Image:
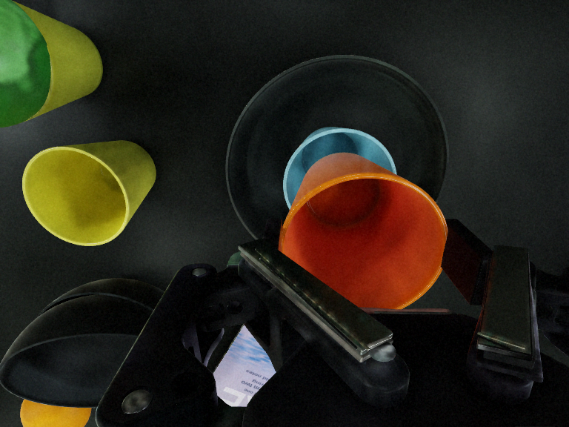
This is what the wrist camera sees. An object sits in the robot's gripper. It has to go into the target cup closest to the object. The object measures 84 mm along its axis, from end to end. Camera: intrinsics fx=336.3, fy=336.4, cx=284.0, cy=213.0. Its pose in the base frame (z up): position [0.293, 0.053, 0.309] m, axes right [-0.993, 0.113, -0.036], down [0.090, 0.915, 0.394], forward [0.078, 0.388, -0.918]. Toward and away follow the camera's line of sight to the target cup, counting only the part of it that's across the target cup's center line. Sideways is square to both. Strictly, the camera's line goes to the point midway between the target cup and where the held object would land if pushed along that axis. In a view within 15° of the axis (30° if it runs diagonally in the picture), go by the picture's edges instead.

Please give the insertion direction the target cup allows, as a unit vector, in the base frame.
[0.00, 0.00, -1.00]
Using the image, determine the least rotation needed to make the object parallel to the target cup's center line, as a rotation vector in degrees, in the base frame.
[1, 0, 0]
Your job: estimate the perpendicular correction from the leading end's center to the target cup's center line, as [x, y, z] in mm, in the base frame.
[0.6, -2.8, 0.0]
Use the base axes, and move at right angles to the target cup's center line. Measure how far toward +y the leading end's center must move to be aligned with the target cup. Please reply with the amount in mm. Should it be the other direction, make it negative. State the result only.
-2.8
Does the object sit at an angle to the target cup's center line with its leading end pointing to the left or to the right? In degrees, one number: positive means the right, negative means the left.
0
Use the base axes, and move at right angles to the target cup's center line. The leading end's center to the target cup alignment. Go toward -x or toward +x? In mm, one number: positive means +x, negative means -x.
0.6
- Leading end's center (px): [340, 190]
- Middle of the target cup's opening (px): [339, 186]
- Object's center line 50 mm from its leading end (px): [351, 222]
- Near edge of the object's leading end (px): [327, 154]
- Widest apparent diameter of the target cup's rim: 108 px
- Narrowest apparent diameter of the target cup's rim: 100 px
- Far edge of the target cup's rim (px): [355, 231]
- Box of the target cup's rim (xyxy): [286, 132, 393, 233]
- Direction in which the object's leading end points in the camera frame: [0.04, -0.41, 0.91]
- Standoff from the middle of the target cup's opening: 1.4 mm
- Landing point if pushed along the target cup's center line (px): [340, 190]
